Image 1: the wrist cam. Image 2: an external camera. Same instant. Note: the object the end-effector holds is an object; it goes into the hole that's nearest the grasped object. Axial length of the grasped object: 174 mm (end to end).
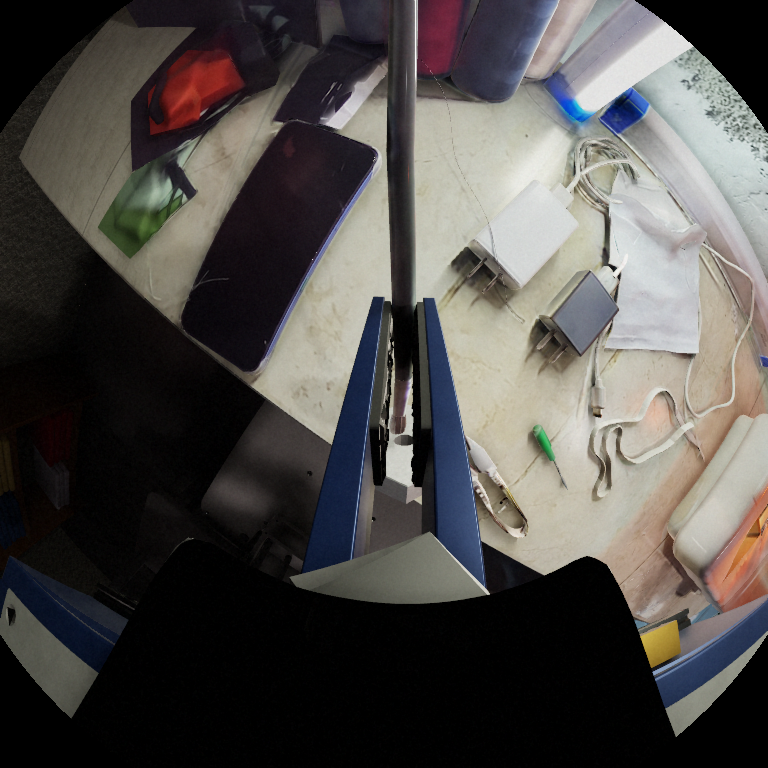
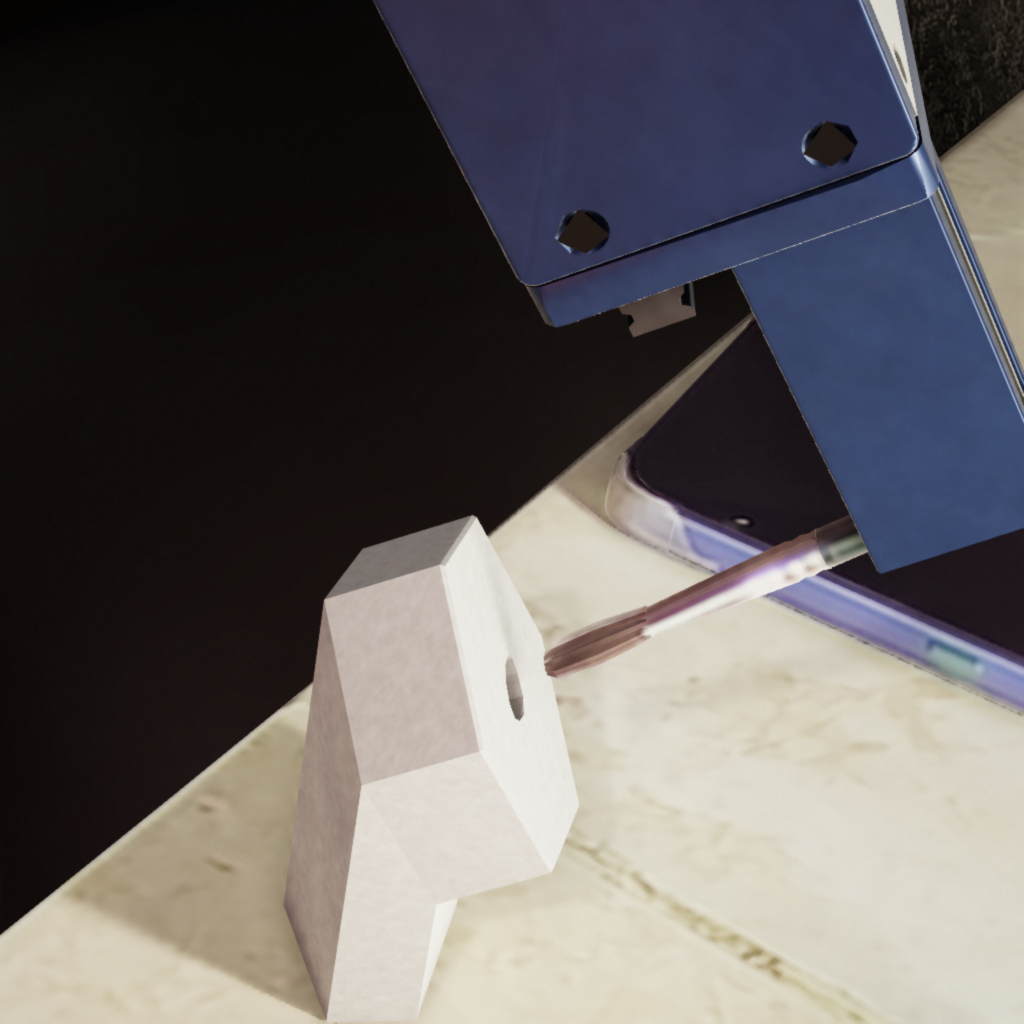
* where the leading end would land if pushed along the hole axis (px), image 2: [515, 673]
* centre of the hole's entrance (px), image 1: [404, 440]

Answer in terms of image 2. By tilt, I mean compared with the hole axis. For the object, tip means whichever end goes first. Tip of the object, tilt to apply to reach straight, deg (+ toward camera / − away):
6°

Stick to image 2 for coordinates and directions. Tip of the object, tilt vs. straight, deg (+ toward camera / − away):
-6°
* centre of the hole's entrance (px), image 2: [514, 689]
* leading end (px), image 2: [546, 664]
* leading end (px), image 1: [397, 433]

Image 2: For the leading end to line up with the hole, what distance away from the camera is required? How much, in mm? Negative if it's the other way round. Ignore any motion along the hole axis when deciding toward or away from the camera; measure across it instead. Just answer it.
-3.4

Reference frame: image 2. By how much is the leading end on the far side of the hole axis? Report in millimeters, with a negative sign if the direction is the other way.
3.4
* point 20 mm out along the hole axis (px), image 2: [644, 651]
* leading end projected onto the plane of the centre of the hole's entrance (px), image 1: [397, 439]

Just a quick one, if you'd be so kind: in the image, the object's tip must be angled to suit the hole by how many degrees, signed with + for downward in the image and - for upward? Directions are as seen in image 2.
-6°

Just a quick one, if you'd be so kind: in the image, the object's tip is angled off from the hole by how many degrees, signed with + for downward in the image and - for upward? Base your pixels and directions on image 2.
+6°
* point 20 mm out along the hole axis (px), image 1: [406, 413]
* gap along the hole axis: 4.8 mm
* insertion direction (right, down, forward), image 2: [-0.93, 0.28, 0.23]
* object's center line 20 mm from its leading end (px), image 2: [667, 612]
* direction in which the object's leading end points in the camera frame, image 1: [0.01, 0.63, 0.77]
